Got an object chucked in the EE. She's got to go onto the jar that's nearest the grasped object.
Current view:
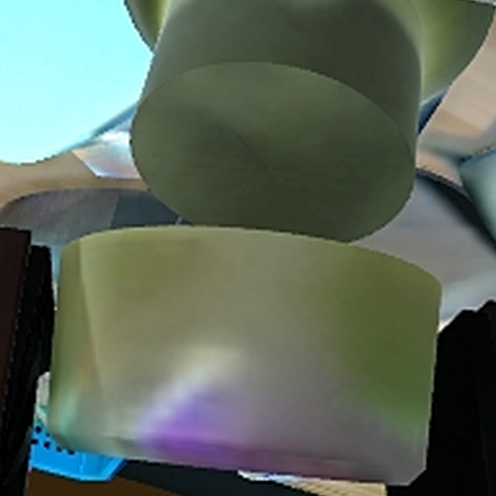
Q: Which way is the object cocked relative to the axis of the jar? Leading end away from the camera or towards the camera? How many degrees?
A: 18° towards
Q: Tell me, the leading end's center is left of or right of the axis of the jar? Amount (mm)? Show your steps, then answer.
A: Leading end at [247, 282], jar at [270, 170]
Gap along the axis ≈ 17.7 mm
Pushed straight on, it lands at [268, 170]
Its miss has a component of 1.5 px left
Scale that way ≈ 7.44 px/mm
Offset = 1.5 / 7.44 = 0.2 mm
Answer: 0.2 mm left
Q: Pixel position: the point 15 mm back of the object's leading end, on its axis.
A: [236, 401]
